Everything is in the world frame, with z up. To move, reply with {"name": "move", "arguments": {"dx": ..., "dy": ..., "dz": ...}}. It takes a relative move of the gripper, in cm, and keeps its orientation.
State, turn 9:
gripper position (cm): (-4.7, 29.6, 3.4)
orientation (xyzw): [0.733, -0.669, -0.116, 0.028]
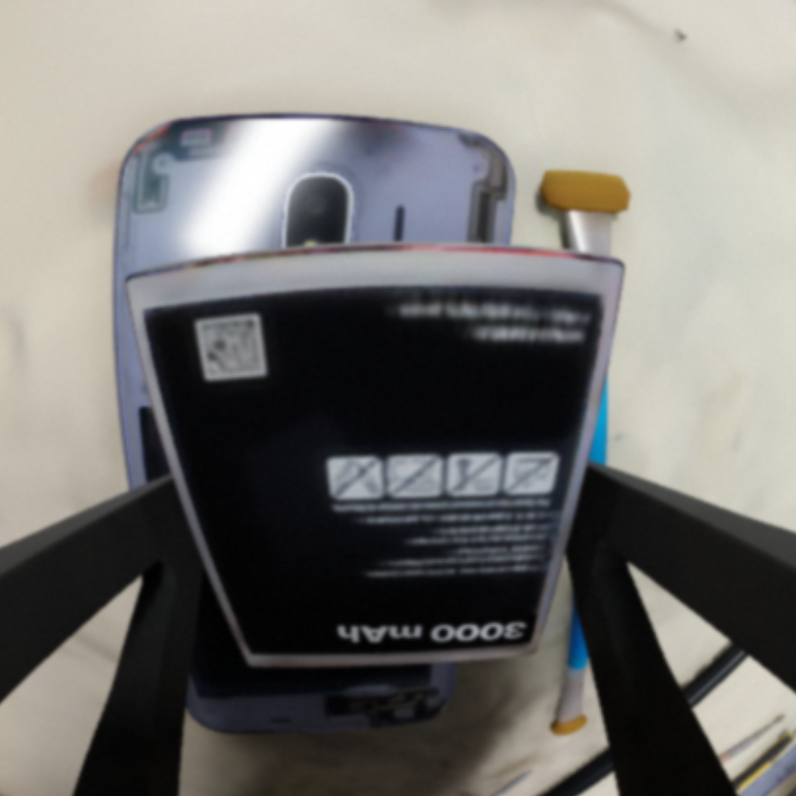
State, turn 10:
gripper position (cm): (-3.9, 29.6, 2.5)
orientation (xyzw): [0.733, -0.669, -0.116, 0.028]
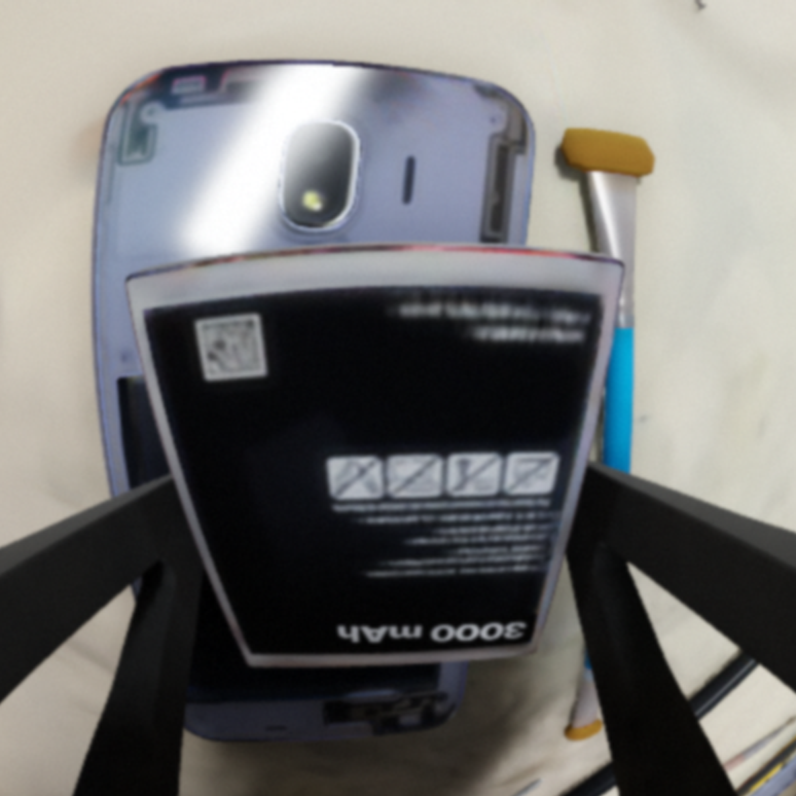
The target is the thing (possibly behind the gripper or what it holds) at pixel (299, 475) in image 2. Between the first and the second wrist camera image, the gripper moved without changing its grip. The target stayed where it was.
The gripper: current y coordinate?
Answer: 29.6 cm
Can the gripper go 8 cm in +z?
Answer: {"name": "move", "arguments": {"dx": 0.0, "dy": 0.0, "dz": 8.0}}
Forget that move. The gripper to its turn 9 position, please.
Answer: {"name": "move", "arguments": {"dx": -0.8, "dy": 0.0, "dz": 0.9}}
